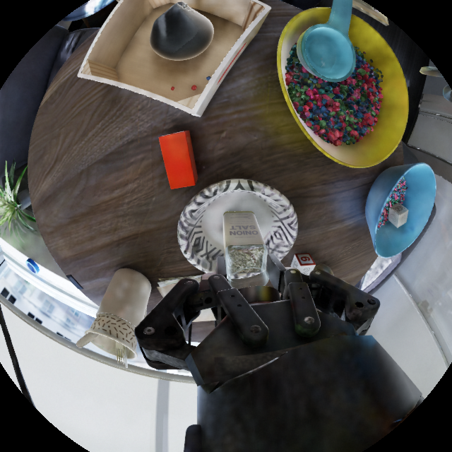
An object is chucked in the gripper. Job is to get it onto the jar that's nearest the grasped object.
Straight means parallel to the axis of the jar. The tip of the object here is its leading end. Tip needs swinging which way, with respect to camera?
Away from the camera.

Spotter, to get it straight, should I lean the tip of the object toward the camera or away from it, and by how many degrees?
Away from the camera, 9.4°

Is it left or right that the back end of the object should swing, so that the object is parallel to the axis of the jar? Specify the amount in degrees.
2.6° right

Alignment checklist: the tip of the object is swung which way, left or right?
right

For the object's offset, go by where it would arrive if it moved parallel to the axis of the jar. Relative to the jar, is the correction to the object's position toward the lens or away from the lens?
Away from the lens
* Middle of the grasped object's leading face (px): [252, 298]
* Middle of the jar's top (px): [249, 281]
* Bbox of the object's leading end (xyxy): [224, 285, 279, 309]
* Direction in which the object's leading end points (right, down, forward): [-0.04, -0.67, 0.74]
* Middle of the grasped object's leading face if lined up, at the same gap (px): [253, 305]
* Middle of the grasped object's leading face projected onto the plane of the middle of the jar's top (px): [247, 273]
